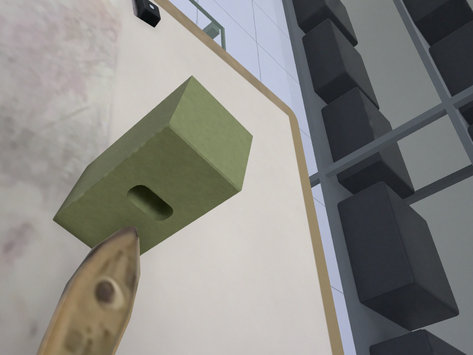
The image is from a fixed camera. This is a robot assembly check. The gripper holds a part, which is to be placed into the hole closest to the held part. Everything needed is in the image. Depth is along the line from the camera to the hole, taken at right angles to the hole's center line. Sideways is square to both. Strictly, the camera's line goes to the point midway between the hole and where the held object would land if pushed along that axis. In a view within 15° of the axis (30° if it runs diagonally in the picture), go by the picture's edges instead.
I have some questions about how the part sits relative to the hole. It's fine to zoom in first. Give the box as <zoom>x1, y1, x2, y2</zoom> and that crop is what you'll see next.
<zoom>20, 115, 260, 355</zoom>
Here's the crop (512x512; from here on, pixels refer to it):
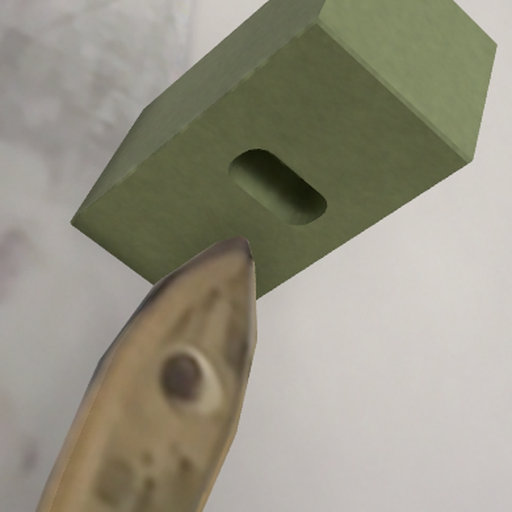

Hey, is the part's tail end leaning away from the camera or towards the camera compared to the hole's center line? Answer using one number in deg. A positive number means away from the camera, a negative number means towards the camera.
-3.1

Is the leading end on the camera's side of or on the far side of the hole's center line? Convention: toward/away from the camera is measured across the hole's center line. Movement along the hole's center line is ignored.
Far side

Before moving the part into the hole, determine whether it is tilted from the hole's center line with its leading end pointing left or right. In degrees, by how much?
Left, 1.1 deg
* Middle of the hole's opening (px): (277, 188)
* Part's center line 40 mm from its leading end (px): (159, 429)
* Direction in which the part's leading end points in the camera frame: [0.10, -0.58, 0.81]
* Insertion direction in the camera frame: [0.14, -0.61, 0.78]
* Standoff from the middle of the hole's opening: 11 mm
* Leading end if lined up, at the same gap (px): (259, 230)
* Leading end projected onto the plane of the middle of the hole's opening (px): (256, 200)
